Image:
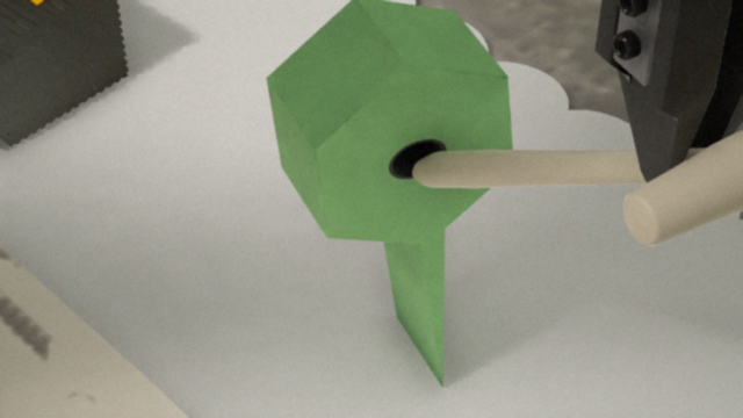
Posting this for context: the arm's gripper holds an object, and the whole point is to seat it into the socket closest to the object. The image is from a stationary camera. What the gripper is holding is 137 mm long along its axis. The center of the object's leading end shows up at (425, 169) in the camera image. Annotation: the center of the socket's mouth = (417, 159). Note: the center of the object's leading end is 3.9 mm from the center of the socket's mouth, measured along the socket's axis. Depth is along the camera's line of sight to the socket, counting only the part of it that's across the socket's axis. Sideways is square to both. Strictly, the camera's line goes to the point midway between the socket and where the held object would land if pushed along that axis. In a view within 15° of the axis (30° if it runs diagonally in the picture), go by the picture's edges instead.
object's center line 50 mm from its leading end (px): (531, 169)
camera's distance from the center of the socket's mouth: 50.2 cm
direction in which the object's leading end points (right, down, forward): [-0.44, -0.02, 0.90]
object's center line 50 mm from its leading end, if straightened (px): (519, 299)
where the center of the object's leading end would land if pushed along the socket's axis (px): (418, 160)
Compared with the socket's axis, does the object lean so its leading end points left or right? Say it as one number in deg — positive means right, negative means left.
-22
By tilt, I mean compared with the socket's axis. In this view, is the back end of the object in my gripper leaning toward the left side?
No
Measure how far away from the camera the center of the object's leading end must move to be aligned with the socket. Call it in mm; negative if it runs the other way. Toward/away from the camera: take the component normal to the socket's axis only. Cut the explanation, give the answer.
0
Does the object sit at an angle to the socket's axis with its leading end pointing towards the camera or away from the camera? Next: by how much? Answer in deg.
away, 29°
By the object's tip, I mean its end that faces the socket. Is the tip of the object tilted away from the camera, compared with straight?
Yes
